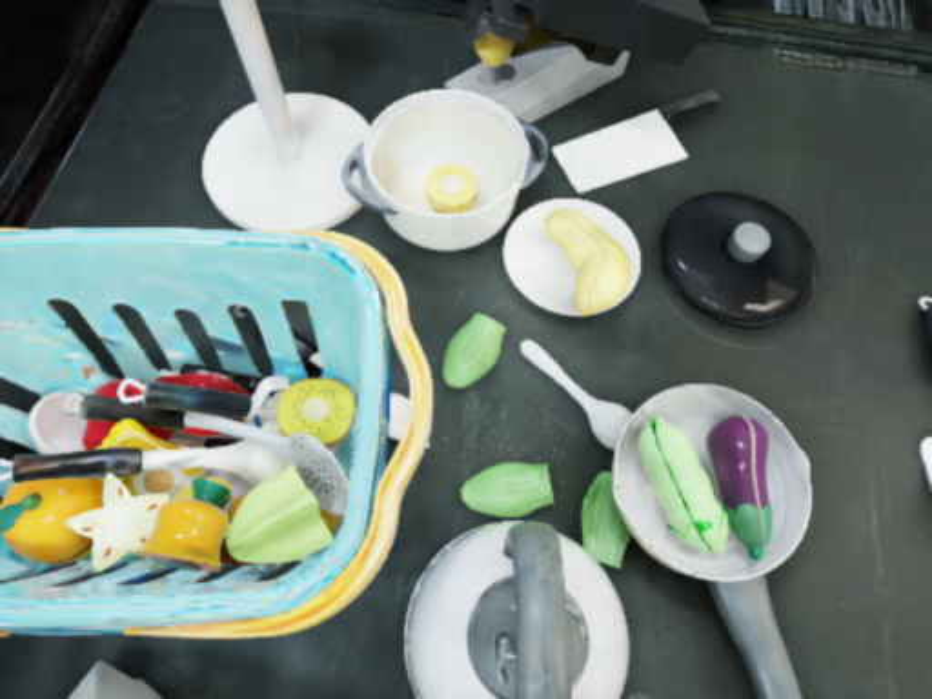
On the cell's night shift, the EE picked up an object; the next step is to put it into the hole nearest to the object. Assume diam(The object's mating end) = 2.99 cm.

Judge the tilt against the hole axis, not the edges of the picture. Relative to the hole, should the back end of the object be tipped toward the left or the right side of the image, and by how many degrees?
Toward the left side, 12 degrees
